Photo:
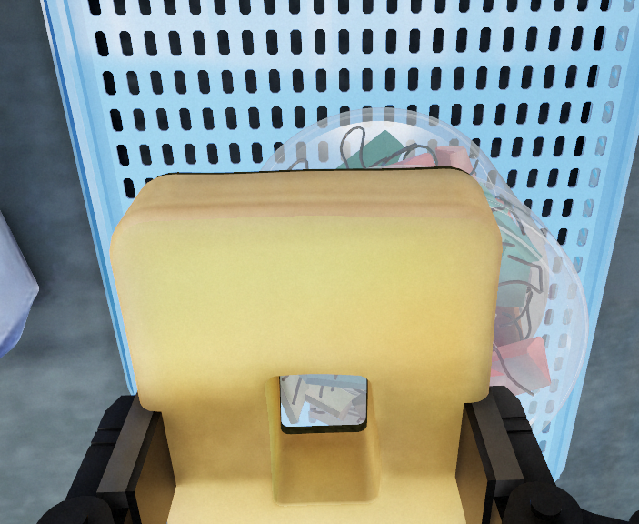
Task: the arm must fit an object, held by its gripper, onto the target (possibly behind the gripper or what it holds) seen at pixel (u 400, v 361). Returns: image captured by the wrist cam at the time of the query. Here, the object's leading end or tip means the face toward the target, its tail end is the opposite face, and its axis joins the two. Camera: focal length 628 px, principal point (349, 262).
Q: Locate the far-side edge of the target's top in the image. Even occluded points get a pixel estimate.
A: (410, 494)
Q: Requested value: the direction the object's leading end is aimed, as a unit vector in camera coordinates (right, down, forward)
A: [-0.04, -0.50, 0.86]
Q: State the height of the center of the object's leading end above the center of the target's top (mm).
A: 4
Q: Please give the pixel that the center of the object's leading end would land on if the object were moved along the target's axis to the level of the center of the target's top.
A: (316, 364)
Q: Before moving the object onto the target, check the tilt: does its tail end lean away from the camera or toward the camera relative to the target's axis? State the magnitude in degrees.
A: 2 degrees away
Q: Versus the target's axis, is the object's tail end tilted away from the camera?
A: Yes
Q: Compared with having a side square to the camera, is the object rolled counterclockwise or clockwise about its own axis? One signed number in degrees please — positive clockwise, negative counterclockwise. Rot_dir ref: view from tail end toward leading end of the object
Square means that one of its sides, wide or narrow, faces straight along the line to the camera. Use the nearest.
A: -2
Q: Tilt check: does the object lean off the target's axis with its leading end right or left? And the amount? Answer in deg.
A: 1 degree right
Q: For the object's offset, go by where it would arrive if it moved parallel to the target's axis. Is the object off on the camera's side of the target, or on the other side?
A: the camera's side
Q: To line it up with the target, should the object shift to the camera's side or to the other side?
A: the other side
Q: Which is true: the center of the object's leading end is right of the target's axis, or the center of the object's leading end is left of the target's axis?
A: Left
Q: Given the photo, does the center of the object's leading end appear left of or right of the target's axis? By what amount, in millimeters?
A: 22 mm left
